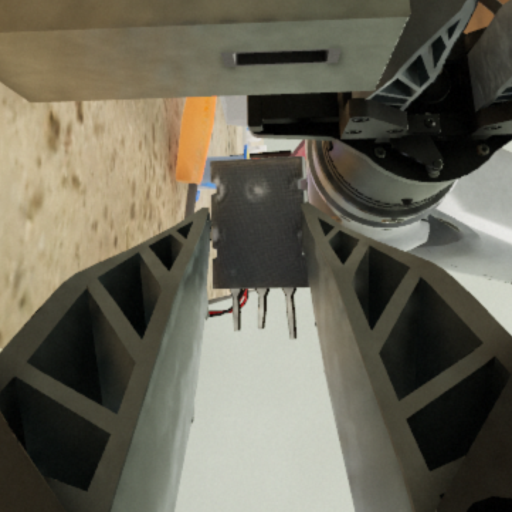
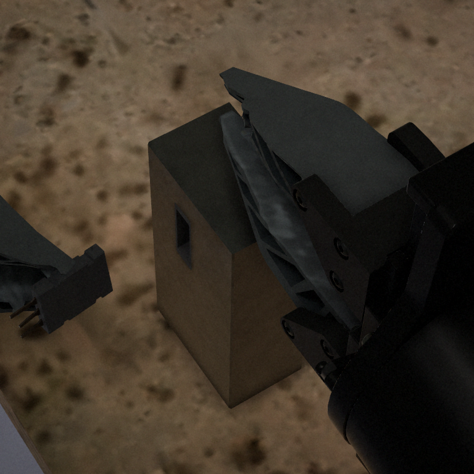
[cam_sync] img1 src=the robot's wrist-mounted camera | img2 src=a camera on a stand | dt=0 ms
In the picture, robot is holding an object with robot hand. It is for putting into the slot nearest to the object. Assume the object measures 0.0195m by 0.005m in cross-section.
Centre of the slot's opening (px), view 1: x=280, y=57
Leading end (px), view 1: x=257, y=158
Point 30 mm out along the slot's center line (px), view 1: x=285, y=186
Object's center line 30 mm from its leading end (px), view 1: x=263, y=310
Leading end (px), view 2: x=104, y=267
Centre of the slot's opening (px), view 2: x=183, y=236
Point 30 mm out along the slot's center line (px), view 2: x=101, y=279
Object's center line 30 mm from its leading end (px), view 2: x=27, y=319
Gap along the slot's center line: 25.2 mm
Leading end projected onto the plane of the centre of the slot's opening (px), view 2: x=172, y=232
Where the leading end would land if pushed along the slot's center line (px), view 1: x=255, y=47
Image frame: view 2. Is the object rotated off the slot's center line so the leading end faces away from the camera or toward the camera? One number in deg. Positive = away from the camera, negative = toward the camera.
4
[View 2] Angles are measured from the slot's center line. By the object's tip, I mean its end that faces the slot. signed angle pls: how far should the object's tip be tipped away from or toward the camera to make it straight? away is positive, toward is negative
-4°
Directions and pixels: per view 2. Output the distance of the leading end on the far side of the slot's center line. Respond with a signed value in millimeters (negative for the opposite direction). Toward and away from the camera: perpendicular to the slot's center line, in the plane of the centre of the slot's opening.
8.3
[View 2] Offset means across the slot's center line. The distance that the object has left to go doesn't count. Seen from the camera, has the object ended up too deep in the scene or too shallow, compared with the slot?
Too deep
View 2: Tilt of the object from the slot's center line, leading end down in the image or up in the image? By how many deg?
Up, 6°
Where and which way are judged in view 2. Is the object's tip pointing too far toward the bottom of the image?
No
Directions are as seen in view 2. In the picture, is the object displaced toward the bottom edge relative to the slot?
No
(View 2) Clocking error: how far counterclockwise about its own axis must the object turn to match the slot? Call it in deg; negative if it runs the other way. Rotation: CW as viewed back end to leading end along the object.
-9
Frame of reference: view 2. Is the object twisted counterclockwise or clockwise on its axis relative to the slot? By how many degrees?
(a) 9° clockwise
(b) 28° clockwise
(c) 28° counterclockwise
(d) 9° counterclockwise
d
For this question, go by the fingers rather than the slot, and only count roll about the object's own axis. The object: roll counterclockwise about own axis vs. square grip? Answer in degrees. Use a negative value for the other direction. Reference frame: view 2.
12
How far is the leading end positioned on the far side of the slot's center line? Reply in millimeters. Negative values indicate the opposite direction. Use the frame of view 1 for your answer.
-6.6
